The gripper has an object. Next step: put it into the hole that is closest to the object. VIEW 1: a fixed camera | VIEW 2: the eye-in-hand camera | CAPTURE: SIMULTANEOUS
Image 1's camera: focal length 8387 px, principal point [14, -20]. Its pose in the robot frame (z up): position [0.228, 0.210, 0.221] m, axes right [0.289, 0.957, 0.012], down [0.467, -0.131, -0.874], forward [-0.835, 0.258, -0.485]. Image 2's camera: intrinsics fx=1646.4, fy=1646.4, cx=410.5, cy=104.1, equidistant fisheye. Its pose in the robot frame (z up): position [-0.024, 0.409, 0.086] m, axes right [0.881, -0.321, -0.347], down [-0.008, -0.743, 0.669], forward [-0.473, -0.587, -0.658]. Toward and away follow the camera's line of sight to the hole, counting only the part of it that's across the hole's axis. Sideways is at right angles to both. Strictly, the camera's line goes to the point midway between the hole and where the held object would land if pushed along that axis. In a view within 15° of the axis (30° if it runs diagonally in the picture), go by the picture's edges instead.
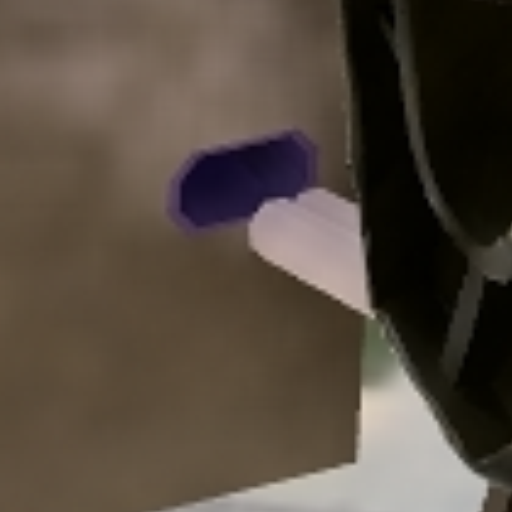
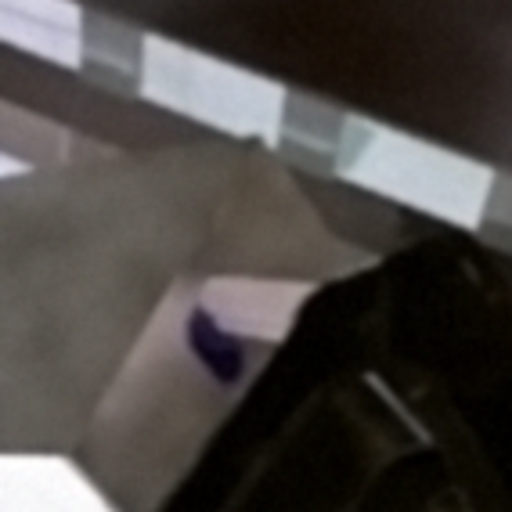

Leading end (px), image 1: [293, 224]
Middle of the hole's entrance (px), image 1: [243, 182]
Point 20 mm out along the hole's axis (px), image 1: [446, 379]
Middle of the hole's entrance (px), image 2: [216, 346]
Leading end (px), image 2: [221, 304]
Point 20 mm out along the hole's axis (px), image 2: [419, 335]
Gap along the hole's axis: 0.8 mm
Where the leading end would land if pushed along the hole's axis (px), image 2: [214, 304]
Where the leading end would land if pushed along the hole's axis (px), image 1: [285, 216]
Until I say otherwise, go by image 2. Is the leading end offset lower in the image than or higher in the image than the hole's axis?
Higher
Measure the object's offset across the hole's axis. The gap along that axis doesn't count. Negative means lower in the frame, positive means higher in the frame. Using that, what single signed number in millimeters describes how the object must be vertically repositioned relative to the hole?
-3.4 mm
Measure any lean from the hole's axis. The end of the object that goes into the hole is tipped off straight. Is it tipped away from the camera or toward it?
away
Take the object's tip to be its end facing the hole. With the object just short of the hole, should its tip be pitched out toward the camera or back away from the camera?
Out toward the camera
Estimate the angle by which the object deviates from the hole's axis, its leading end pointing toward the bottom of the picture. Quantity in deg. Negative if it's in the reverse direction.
-7
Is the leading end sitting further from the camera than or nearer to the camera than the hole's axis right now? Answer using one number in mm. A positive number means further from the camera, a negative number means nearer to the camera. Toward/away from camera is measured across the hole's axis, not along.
0.0
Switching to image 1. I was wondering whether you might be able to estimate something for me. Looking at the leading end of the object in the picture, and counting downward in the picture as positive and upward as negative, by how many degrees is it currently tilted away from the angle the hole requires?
+10°
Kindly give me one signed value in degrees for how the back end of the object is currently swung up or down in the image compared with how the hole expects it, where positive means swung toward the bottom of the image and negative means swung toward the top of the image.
-10°
